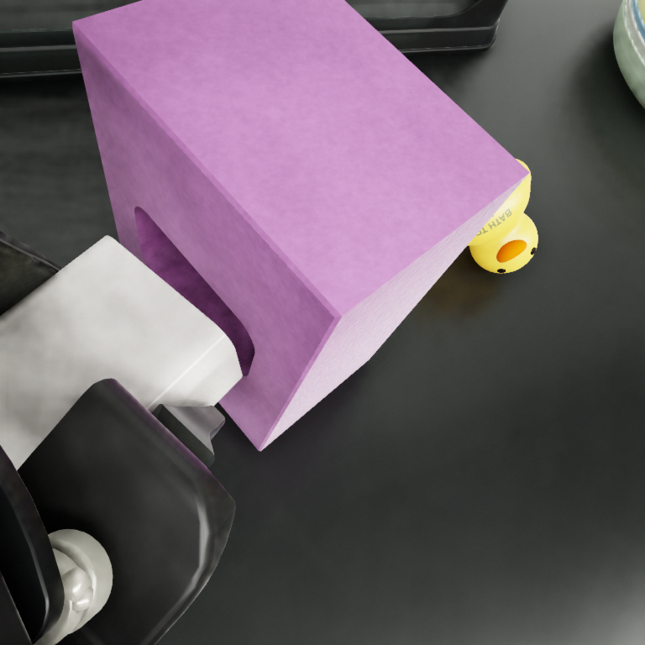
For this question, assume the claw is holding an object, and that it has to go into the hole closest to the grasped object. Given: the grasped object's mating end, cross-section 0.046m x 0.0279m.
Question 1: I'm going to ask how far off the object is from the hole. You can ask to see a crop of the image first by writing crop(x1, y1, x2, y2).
crop(0, 60, 360, 420)
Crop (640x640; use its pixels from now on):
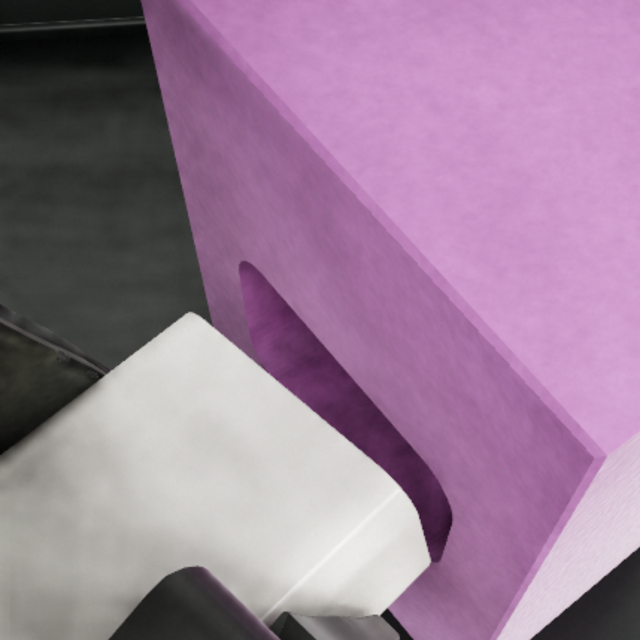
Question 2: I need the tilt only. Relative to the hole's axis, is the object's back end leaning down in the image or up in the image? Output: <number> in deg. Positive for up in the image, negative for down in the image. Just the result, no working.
-8
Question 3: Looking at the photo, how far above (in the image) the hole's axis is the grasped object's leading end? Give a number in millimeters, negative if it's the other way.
0
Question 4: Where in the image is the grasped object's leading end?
(312, 441)
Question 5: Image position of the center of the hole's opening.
(342, 419)
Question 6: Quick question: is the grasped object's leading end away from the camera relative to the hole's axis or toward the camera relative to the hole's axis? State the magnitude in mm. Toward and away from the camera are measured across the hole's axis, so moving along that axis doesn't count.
1 mm away
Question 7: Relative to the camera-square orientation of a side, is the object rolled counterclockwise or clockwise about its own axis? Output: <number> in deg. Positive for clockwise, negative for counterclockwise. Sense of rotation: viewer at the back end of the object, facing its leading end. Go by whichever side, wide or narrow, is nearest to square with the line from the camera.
-30
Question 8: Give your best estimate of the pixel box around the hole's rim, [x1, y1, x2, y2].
[239, 262, 451, 562]
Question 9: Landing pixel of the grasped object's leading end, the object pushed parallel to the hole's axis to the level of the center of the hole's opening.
(342, 422)
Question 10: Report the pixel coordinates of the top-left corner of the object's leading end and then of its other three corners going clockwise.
(177, 295), (414, 494), (435, 575), (234, 401)
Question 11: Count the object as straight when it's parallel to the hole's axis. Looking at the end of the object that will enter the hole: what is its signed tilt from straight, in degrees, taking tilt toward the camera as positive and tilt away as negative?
2°
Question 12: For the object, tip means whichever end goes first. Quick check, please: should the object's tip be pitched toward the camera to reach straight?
No
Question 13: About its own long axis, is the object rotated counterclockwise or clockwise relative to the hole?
counterclockwise
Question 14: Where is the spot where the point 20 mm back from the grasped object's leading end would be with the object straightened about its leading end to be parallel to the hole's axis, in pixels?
(185, 521)
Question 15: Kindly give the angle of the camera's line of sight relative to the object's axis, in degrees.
78
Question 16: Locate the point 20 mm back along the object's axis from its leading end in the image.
(199, 538)
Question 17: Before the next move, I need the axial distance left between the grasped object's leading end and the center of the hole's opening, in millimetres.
5
